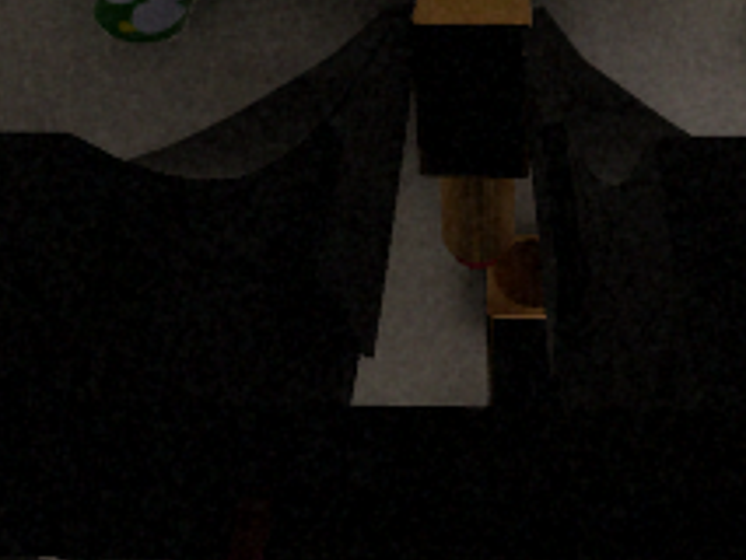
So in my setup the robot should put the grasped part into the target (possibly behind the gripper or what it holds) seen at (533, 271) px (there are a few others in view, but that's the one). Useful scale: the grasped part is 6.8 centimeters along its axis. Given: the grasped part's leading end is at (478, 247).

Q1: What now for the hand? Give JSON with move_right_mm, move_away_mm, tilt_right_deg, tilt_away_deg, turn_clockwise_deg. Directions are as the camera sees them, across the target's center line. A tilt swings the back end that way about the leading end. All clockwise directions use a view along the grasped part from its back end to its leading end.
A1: {"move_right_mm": 13.2, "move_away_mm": 2.3, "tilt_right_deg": 0, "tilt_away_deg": 1, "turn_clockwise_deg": 0}
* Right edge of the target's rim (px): (573, 272)
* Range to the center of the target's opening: 18.9 cm
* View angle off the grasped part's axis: 42°
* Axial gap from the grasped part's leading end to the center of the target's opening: 9.8 mm
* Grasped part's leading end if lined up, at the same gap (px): (533, 240)
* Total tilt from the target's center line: 1°
